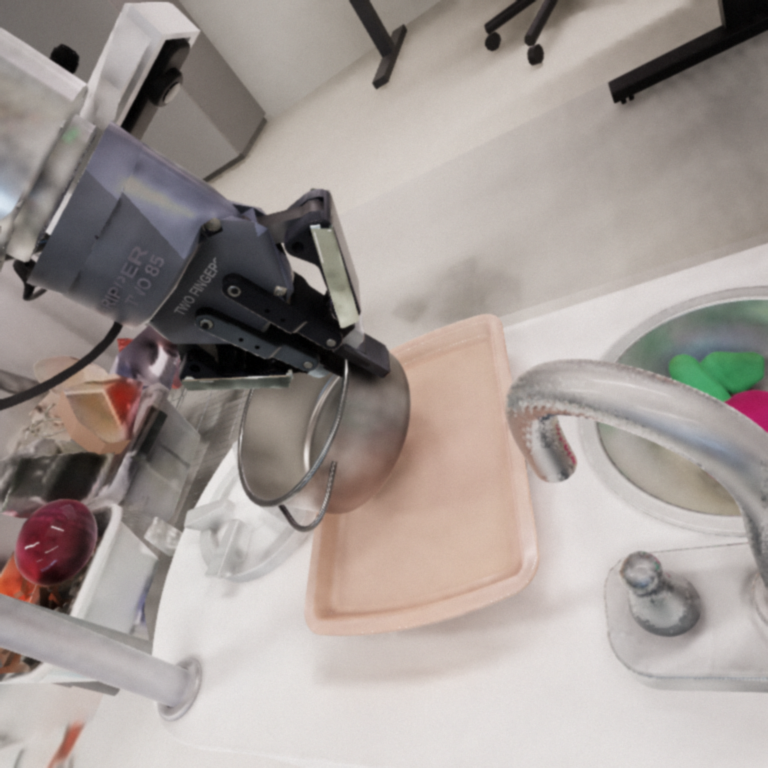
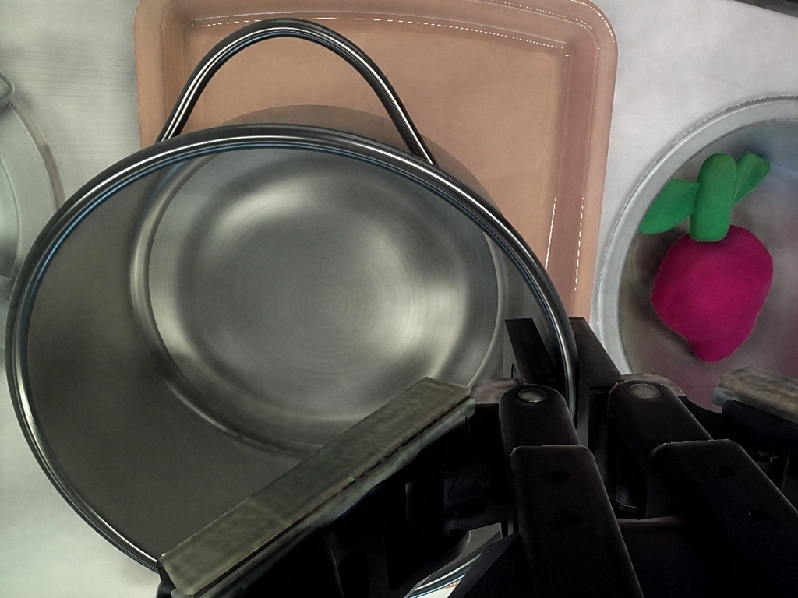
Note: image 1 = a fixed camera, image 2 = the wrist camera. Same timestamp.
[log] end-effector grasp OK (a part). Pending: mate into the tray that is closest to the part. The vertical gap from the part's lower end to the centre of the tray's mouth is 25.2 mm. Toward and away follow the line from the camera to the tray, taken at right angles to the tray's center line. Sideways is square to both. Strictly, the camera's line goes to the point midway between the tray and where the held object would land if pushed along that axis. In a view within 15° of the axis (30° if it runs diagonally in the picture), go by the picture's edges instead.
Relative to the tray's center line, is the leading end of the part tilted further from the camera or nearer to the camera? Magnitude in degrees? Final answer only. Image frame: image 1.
1° nearer
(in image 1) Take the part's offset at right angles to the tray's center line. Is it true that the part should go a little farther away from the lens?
No
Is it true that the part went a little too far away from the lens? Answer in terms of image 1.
Yes
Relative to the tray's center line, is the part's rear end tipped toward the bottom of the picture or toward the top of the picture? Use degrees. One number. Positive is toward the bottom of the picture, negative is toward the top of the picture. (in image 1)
20
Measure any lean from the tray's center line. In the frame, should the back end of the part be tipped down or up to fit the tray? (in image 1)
up
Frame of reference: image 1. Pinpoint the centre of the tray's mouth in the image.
(409, 454)
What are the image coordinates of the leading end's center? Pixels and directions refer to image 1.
(356, 430)
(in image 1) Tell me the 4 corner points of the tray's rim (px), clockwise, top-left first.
(340, 378), (489, 313), (528, 586), (309, 631)
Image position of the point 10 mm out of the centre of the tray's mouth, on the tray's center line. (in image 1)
(401, 447)
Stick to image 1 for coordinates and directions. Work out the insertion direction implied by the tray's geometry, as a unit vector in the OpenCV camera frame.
[0.55, 0.58, 0.60]
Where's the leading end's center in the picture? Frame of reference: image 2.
(323, 303)
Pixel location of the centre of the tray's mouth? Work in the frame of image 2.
(389, 320)
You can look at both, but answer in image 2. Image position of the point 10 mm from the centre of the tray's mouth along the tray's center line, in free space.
(396, 329)
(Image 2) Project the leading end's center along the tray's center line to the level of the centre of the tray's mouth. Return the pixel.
(311, 282)
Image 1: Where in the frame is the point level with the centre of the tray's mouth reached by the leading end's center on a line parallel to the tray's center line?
(377, 449)
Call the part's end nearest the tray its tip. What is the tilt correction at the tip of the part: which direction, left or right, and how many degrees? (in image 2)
Left, 17°
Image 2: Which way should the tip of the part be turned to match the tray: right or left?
Left
